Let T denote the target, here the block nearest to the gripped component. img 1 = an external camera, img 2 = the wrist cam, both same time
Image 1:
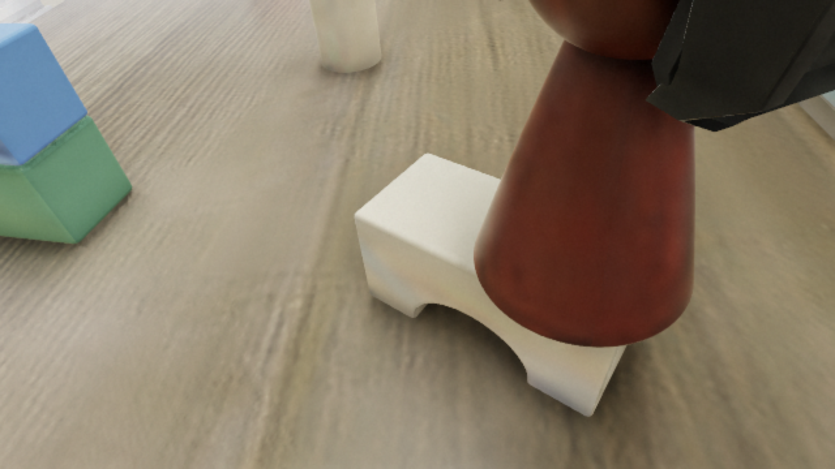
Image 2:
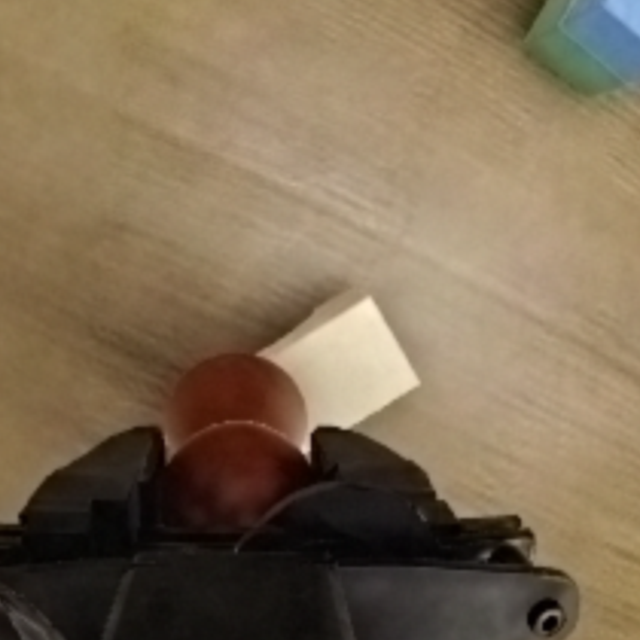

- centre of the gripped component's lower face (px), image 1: (577, 262)
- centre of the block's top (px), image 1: (502, 225)
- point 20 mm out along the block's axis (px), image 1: (509, 147)
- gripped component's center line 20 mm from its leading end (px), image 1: (596, 177)
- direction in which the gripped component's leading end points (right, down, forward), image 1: [0.07, 0.72, 0.69]
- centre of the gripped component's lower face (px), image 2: (236, 421)
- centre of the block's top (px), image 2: (301, 398)
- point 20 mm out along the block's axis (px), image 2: (308, 418)
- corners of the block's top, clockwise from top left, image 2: (179, 412), (369, 294), (421, 383), (234, 496)
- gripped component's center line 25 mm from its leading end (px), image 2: (237, 450)
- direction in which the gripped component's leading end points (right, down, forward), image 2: [0.10, -0.16, 0.98]
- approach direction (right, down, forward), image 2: [0.11, -0.17, 0.98]
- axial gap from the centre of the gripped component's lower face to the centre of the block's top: 3.2 mm
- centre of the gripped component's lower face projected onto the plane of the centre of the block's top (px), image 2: (236, 418)
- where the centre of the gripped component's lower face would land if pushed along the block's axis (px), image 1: (574, 273)

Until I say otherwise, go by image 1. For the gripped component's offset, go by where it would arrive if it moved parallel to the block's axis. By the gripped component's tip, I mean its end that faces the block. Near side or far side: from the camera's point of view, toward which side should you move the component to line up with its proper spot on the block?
Far side

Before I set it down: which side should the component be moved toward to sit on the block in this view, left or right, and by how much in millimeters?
Left, 15.4 millimeters

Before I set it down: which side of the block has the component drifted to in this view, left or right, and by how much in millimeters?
Right, 15.4 millimeters
